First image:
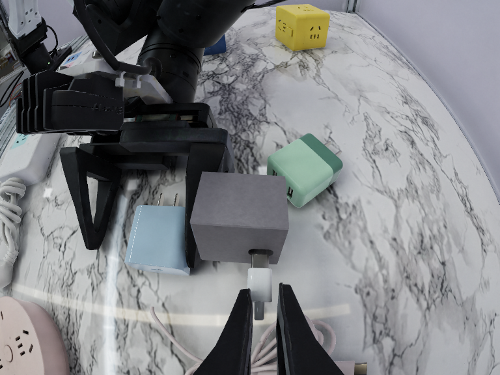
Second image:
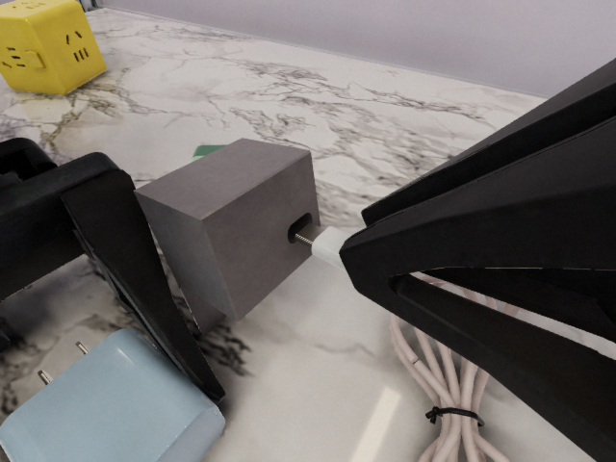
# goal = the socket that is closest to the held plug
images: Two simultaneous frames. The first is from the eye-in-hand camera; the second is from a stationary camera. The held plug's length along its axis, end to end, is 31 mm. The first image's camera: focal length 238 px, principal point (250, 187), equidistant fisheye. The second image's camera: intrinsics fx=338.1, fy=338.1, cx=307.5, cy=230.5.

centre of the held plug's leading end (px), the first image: (260, 255)
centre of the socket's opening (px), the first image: (260, 252)
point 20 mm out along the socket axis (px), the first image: (259, 293)
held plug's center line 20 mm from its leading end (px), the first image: (259, 296)
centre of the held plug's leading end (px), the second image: (302, 231)
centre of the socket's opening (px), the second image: (300, 228)
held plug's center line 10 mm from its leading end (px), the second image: (329, 243)
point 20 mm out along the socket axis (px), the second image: (356, 248)
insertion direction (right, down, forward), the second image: [-0.78, -0.28, 0.57]
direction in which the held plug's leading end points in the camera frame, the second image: [-0.79, -0.36, 0.49]
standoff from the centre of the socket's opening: 0.9 mm
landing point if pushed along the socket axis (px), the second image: (300, 230)
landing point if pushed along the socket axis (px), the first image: (260, 253)
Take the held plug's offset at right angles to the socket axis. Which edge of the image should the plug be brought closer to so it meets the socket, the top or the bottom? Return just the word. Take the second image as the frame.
top
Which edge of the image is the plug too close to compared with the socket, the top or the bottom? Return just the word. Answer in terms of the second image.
bottom
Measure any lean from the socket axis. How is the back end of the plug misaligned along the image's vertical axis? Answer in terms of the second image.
Tilted down
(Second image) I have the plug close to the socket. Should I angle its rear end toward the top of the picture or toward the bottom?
Top
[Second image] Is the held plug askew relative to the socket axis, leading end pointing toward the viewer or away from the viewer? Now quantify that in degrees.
5.3° toward
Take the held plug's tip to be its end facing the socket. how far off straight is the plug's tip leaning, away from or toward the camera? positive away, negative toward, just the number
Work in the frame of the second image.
-5.3°
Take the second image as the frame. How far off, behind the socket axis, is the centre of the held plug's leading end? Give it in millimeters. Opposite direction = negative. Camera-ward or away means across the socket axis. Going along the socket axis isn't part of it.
+0.4
